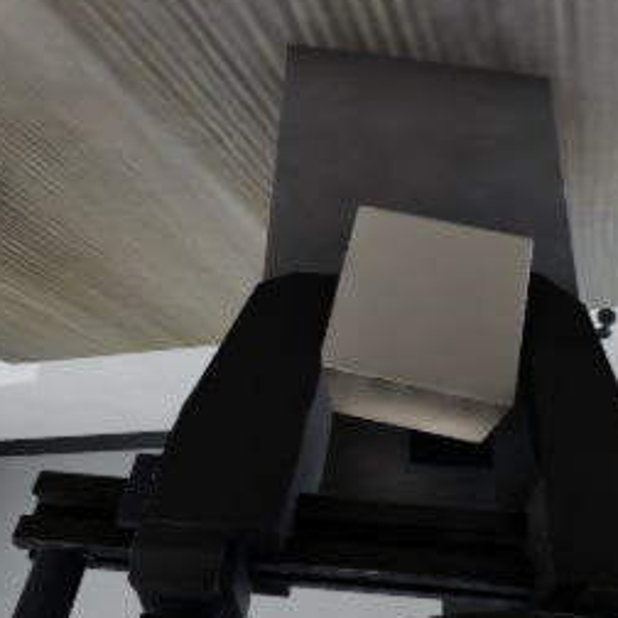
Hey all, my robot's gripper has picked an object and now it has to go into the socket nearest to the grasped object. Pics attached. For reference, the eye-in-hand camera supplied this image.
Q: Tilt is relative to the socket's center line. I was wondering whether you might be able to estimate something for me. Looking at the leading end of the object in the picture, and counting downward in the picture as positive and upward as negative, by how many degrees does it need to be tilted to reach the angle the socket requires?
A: +1.9°
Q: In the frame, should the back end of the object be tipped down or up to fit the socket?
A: up
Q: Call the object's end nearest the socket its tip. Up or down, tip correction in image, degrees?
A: Down 1.9°
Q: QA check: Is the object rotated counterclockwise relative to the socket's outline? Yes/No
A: No
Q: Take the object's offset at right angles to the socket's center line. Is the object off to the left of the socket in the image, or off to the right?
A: It's off to the left.
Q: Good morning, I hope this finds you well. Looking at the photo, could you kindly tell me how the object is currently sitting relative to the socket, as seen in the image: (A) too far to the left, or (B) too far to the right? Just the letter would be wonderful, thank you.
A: A
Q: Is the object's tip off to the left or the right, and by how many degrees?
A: The right, 7.5°
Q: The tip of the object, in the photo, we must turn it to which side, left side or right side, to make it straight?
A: left
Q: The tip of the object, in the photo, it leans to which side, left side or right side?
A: right
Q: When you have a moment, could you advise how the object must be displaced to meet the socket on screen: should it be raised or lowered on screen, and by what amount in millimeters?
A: Lowered, 3.5 mm
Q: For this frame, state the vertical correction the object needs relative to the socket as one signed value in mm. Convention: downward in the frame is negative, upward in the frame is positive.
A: -3.5 mm
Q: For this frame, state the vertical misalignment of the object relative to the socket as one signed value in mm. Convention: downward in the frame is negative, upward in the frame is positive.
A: +3.5 mm
